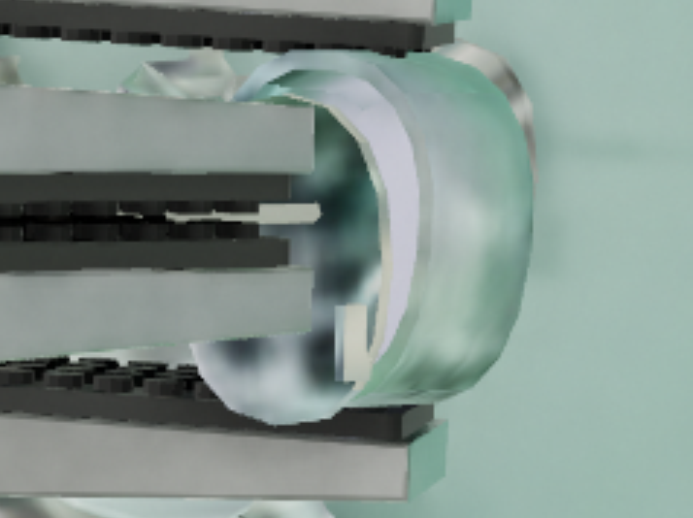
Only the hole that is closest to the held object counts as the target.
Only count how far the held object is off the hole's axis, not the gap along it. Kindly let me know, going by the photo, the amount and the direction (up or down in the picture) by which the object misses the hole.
Down, 2 mm

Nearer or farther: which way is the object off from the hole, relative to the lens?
Nearer

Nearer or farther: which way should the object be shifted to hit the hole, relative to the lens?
Farther
